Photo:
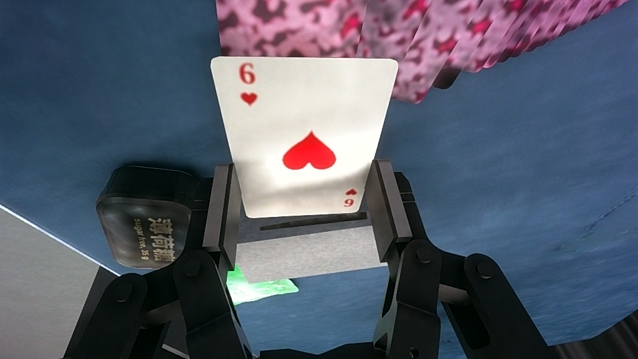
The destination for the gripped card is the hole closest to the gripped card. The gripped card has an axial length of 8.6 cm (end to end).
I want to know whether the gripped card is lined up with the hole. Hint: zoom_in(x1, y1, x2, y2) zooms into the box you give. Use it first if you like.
zoom_in(160, 0, 490, 330)
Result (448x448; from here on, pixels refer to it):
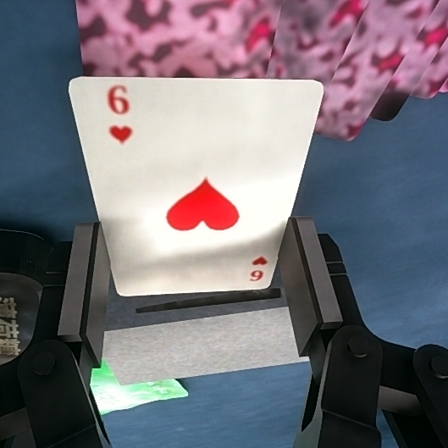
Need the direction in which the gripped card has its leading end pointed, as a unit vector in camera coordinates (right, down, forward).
[-0.05, 0.63, 0.78]
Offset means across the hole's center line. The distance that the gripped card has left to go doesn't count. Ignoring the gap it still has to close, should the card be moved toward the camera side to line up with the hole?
No
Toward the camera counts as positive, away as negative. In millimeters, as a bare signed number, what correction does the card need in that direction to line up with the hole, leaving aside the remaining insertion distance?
-6.1
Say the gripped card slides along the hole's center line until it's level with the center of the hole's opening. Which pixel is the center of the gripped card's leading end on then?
(200, 315)
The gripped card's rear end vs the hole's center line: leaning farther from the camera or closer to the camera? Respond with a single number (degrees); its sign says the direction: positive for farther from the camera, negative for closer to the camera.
-5
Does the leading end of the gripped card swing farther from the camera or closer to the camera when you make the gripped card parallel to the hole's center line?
Closer
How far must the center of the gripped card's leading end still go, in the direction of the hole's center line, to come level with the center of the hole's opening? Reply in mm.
15.9 mm
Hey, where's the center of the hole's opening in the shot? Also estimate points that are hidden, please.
(208, 300)
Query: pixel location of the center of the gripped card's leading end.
(194, 292)
